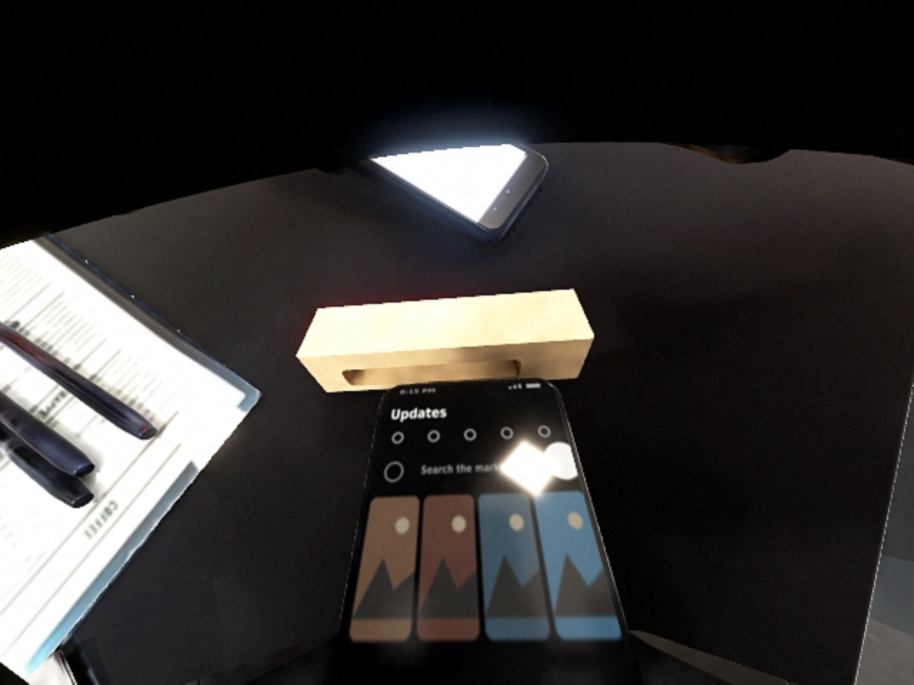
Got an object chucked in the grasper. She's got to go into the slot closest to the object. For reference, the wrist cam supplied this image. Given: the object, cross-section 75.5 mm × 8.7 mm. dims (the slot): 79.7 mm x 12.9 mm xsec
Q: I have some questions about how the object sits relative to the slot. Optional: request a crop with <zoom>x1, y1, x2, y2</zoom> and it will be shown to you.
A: <zoom>290, 280, 680, 670</zoom>
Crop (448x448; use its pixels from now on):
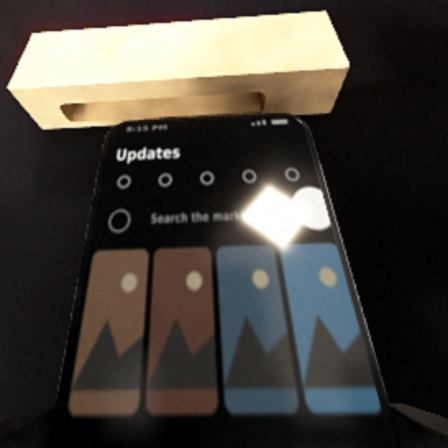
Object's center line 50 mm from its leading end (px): [211, 270]
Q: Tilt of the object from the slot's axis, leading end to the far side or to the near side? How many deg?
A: Near side, 0.5°
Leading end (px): [204, 119]
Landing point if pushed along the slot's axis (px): [204, 109]
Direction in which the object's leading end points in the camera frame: [-0.01, -0.76, 0.65]
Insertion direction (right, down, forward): [-0.01, -0.76, 0.66]
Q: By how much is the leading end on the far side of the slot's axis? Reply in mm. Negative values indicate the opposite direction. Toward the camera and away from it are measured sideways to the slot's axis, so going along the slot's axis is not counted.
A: 1
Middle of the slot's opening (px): [162, 107]
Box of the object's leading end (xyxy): [116, 109, 293, 129]
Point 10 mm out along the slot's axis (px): [160, 130]
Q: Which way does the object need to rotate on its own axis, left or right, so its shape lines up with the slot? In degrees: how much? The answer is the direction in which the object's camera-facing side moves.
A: Left, 1.0°
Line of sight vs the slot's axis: 55.5°
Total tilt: 0.6°
